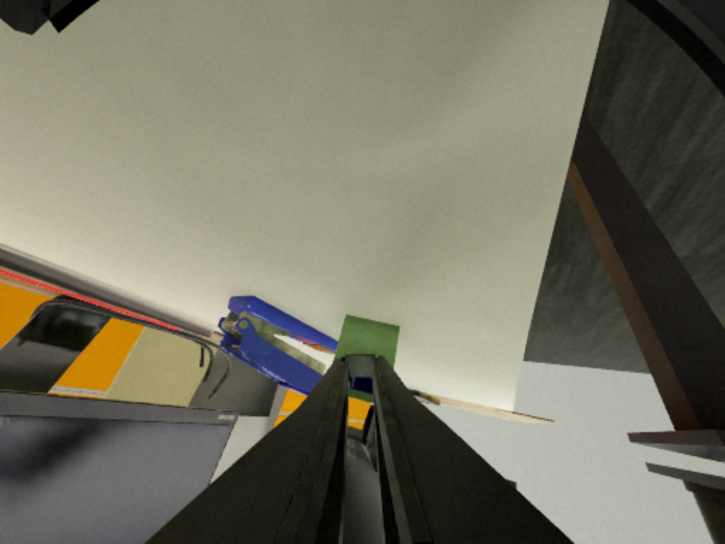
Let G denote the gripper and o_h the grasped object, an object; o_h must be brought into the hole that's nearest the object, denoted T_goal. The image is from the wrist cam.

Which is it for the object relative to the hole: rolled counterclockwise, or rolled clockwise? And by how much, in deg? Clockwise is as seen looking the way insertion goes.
13 degrees counterclockwise
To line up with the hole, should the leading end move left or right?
right
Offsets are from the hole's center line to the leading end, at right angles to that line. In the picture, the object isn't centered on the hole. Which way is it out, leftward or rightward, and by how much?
Leftward, 2.8 mm
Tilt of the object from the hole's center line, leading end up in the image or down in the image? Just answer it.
down
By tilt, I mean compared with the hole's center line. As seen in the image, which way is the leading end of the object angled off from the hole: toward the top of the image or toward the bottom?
bottom
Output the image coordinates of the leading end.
[361, 381]
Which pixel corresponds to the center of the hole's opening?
[366, 381]
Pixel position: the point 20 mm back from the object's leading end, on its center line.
[360, 370]
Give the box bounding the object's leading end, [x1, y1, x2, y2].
[349, 376, 373, 387]
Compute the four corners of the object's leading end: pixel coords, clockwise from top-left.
[349, 376], [372, 376], [373, 387], [349, 387]
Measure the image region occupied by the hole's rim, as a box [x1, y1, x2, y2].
[351, 370, 381, 394]
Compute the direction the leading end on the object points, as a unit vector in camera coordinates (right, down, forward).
[0.01, 0.64, 0.77]
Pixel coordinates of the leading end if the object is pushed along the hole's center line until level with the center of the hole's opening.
[361, 382]
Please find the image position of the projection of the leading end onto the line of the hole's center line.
[366, 381]
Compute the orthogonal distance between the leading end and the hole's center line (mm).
2.8
